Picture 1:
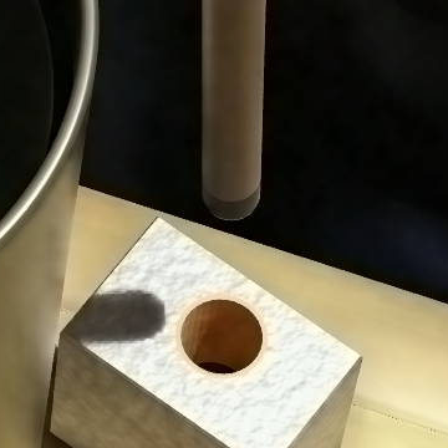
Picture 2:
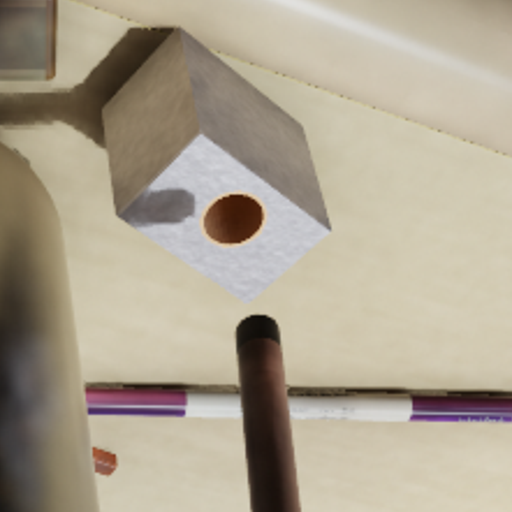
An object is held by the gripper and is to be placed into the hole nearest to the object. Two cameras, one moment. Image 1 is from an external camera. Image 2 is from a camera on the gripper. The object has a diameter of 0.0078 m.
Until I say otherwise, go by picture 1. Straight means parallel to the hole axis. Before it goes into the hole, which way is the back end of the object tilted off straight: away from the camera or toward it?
The back end is tilted 2° toward the camera.

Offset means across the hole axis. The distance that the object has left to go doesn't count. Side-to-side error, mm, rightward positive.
-2.0 mm

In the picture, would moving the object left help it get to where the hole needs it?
No

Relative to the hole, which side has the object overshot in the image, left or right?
Left

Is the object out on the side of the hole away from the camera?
Yes

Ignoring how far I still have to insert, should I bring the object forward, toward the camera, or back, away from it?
I should bring it forward.

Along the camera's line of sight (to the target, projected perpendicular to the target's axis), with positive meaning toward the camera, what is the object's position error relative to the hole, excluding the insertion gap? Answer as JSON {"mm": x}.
{"mm": -3.9}

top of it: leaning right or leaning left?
left

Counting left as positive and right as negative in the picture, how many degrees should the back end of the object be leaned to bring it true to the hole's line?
-4°

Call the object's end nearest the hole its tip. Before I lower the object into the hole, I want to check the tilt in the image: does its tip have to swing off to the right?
No
